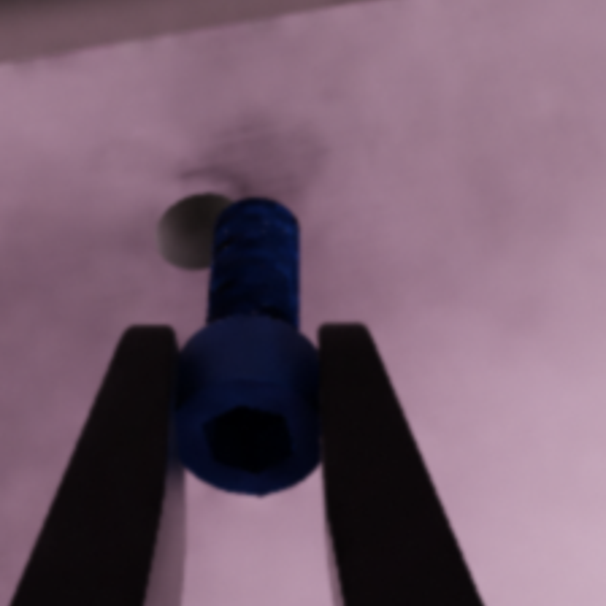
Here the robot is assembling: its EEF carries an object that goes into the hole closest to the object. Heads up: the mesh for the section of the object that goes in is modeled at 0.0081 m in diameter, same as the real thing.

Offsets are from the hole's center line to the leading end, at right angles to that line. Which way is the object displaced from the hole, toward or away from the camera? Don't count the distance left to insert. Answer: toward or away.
toward

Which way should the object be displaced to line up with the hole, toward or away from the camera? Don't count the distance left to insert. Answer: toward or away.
away
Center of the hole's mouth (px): (201, 232)
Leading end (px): (256, 229)
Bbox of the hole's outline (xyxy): [156, 194, 246, 269]
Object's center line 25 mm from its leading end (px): (249, 413)
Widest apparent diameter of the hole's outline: 92 px
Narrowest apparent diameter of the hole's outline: 72 px
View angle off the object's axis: 37°
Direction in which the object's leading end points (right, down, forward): [0.11, -0.48, 0.87]
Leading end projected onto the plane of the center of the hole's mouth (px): (247, 207)
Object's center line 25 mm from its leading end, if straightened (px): (329, 409)
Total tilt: 15°
